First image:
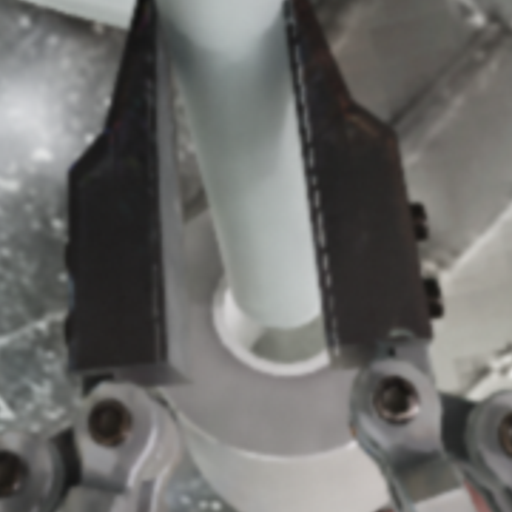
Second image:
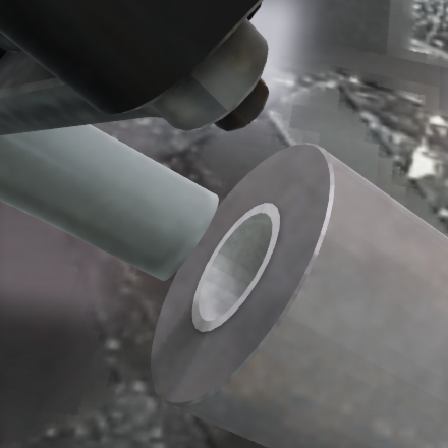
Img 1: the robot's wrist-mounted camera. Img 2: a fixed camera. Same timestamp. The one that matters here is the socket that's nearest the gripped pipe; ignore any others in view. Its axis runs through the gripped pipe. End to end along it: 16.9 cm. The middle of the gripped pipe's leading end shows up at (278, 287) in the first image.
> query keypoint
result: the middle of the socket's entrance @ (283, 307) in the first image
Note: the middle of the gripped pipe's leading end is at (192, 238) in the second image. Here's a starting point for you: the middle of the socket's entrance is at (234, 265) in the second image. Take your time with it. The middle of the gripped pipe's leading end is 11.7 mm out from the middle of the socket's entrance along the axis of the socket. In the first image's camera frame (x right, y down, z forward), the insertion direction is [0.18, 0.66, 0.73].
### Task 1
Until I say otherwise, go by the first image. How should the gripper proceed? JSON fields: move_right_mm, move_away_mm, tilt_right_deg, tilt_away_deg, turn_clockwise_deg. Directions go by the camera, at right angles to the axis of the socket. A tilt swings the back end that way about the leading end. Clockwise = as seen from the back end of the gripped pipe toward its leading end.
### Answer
{"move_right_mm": 0.0, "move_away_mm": 0.9, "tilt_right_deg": 0, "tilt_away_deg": -5, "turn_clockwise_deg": 0}
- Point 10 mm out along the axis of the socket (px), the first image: (278, 287)
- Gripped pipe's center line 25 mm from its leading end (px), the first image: (265, 220)
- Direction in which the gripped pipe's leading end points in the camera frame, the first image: [0.18, 0.72, 0.67]
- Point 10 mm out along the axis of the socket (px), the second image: (197, 244)
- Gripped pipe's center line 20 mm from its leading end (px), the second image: (105, 194)
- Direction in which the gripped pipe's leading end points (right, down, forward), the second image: [0.76, 0.46, 0.45]
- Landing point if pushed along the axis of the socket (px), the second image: (236, 264)
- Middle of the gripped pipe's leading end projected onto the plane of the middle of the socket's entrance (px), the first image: (283, 311)
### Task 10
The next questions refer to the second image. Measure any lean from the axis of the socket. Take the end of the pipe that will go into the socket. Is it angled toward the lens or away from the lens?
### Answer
Toward the lens
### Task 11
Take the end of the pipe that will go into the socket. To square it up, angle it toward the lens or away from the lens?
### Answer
Away from the lens
